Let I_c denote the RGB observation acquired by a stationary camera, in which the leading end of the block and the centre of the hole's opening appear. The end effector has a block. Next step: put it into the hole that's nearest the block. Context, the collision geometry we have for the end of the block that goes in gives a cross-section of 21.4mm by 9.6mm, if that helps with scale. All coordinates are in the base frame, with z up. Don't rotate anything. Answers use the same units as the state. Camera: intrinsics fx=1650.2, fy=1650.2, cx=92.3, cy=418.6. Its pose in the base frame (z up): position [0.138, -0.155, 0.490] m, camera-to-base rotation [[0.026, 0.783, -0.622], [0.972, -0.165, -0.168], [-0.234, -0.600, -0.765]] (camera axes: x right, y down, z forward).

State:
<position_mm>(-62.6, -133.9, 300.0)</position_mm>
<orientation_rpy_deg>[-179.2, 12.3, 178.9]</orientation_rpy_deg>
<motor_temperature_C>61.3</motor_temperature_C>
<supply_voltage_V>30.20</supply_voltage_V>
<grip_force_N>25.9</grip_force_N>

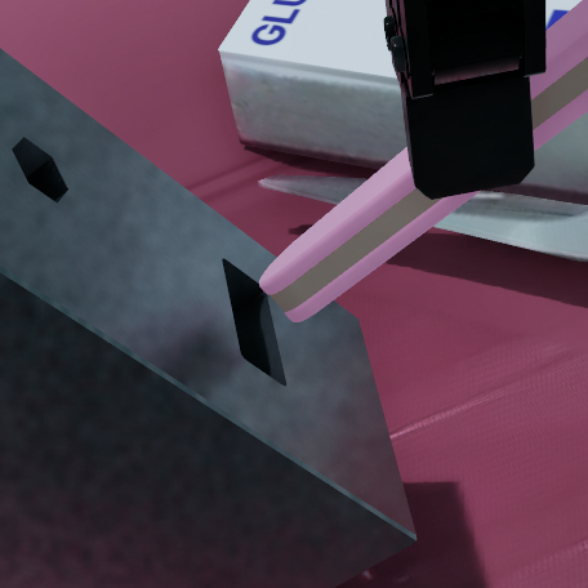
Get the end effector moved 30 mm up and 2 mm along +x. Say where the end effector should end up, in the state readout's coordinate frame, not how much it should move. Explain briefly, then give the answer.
Now at (-62.6, -133.9, 300.0)
Move by (2.0, 0.0, 30.0)
x: -62.6 + 2.0 = -60.6
y: -133.9 + 0.0 = -133.9
z: 300.0 + 30.0 = 330.0
Answer: (-60.6, -133.9, 330.0)
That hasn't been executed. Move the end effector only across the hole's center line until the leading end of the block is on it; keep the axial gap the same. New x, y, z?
(-62.2, -133.4, 299.2)
